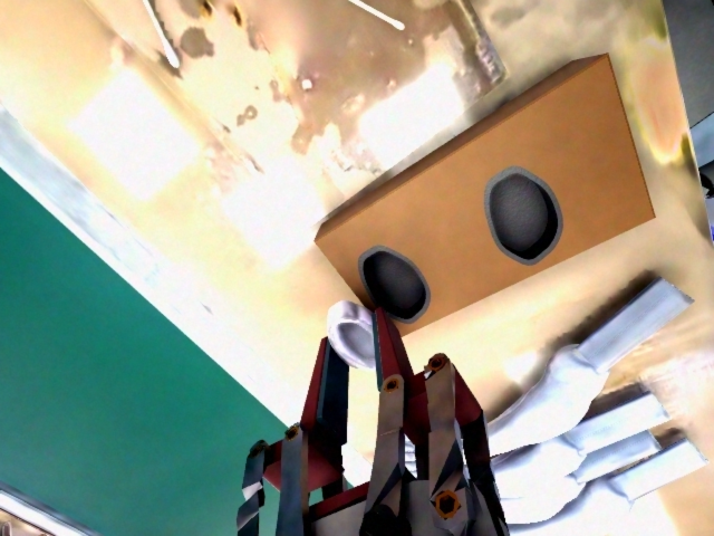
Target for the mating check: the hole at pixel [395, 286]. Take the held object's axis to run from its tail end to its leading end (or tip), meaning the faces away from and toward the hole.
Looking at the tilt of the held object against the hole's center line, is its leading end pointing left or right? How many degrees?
8° left
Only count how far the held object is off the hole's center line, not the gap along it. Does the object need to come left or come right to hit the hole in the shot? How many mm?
Right, 21.6 mm
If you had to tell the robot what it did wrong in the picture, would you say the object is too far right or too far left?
I'd say it's too far left.
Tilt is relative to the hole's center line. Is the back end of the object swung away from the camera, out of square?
Yes
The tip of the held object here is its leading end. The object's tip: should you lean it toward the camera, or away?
away
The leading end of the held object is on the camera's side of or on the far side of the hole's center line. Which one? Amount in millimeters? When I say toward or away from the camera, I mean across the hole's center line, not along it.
26.6 mm to the far side
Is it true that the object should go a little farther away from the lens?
No
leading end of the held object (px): (358,328)
